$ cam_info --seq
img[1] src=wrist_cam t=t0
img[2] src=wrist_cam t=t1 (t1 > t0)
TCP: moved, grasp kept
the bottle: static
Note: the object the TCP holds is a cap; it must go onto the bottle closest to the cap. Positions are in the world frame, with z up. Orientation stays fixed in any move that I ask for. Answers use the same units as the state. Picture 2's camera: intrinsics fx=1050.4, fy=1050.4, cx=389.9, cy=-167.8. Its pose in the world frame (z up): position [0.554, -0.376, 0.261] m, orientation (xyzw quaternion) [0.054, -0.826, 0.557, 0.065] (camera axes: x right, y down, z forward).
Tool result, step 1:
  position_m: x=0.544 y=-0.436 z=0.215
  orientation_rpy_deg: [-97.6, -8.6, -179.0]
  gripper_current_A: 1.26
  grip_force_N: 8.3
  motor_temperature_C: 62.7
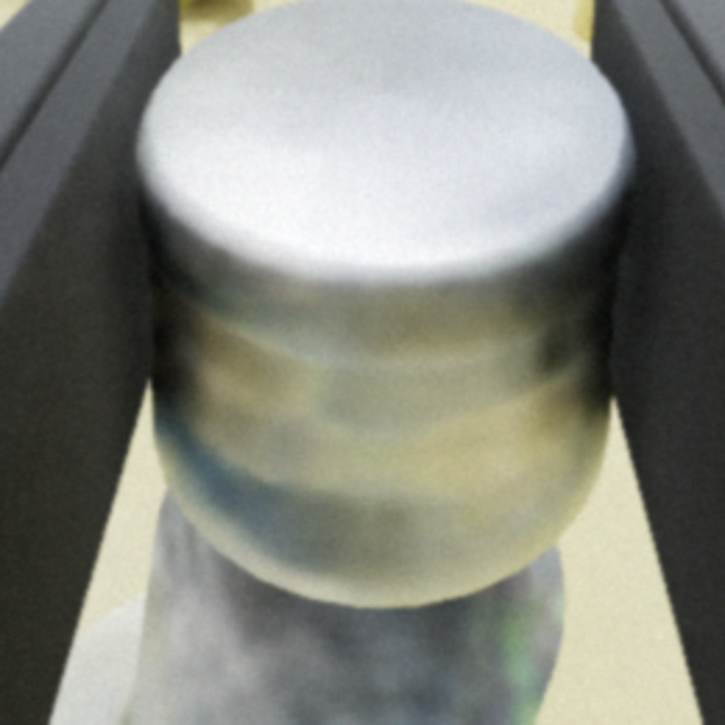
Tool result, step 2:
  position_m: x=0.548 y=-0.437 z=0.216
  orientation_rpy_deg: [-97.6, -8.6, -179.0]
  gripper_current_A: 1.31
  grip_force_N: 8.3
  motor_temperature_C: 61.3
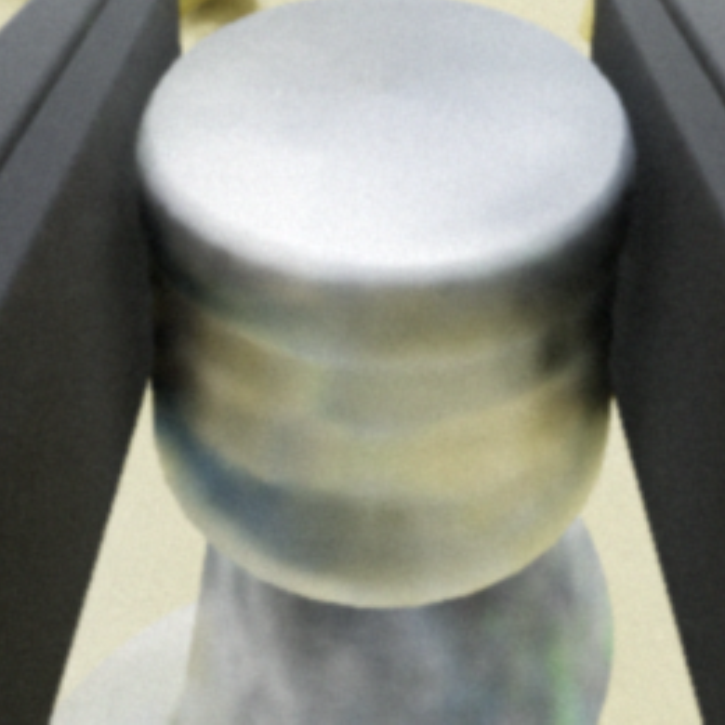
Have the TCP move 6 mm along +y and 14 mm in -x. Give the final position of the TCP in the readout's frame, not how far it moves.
x=0.534 y=-0.431 z=0.216

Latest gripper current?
1.31 A

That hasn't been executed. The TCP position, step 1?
x=0.544 y=-0.436 z=0.215
